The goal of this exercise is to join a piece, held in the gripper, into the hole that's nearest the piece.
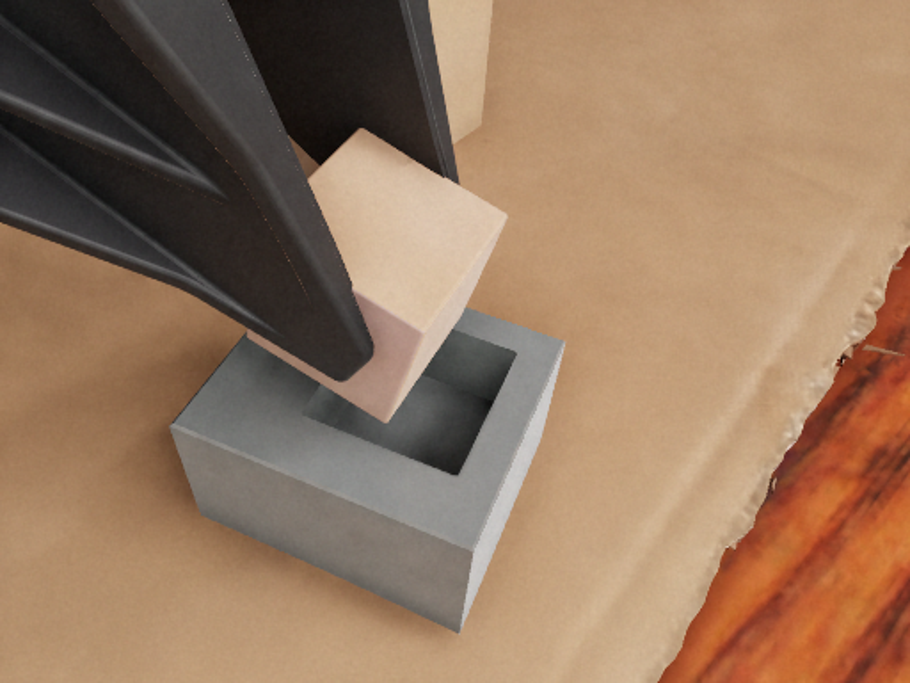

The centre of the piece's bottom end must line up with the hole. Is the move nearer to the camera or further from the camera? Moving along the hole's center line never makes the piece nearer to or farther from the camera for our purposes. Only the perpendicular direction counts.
Nearer
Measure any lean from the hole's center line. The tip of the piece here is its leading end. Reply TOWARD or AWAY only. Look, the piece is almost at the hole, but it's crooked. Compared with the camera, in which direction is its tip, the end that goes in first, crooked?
AWAY
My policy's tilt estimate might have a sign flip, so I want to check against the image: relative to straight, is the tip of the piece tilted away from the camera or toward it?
The tip is tilted away from the camera.
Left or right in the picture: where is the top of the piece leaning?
Right
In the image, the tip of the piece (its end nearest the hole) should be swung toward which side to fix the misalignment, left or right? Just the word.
right
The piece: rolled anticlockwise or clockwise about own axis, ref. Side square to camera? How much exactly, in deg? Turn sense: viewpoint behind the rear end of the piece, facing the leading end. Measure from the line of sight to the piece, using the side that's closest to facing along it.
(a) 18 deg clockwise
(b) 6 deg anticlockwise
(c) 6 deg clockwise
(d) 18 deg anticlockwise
a
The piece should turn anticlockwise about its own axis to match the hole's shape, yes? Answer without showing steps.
Yes
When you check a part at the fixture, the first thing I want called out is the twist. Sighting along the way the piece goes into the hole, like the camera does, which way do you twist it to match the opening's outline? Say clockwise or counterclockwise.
counterclockwise
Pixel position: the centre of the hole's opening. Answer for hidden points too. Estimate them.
(413, 382)
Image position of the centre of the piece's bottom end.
(359, 325)
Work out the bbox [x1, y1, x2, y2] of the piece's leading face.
[244, 237, 462, 425]
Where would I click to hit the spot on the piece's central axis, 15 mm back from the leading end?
(374, 276)
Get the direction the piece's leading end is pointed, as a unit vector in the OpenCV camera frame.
[-0.26, 0.53, 0.81]
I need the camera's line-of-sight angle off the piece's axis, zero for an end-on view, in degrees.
35
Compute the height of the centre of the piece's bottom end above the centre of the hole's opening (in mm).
6
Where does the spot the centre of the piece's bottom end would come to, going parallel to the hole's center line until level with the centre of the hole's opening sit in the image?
(360, 348)
